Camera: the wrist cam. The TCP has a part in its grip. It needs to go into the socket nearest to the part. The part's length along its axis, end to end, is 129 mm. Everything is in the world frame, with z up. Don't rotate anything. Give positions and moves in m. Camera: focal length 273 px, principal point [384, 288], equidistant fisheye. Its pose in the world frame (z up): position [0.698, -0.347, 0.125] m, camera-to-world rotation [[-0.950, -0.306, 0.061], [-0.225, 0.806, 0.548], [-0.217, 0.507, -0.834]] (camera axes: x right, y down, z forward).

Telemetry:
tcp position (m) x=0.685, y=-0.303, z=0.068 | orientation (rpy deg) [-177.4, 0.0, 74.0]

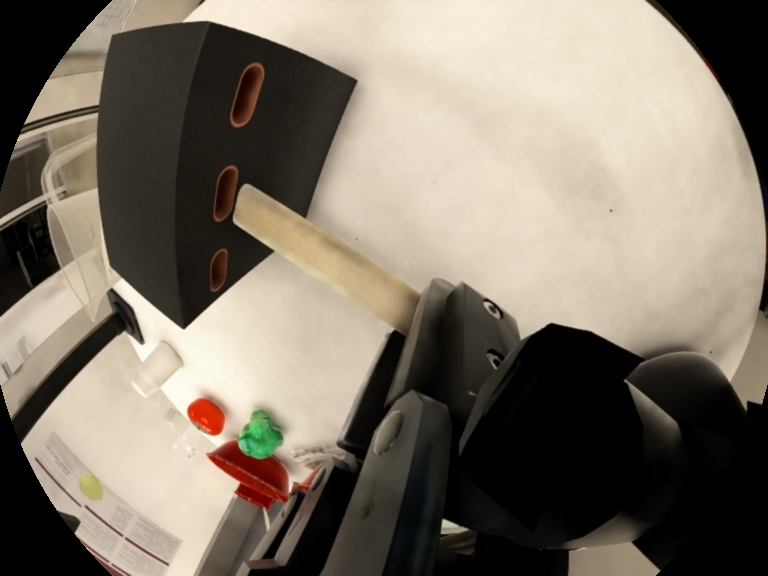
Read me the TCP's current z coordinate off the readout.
0.068
